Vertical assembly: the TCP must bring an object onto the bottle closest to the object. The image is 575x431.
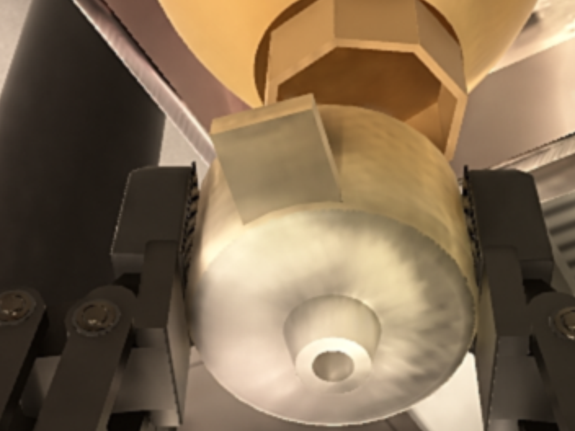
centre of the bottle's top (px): (362, 121)
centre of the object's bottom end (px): (328, 214)
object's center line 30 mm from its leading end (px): (334, 364)
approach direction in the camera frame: [0.05, -0.67, 0.74]
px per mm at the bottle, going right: 6.7
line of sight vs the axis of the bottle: 39.1°
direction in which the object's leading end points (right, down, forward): [0.05, -0.57, 0.82]
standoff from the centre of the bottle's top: 18.1 mm
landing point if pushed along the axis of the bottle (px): (327, 132)

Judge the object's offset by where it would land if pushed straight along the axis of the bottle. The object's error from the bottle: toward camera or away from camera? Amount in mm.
Away from camera, 1.9 mm.

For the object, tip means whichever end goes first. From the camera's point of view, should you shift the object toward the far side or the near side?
The near side

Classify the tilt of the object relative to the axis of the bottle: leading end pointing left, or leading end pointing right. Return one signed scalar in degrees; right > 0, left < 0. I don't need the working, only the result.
-0.9

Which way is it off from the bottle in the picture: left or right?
Left

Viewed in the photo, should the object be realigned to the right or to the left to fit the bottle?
Right

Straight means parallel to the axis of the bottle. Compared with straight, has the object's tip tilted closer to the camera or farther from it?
Farther from the camera.
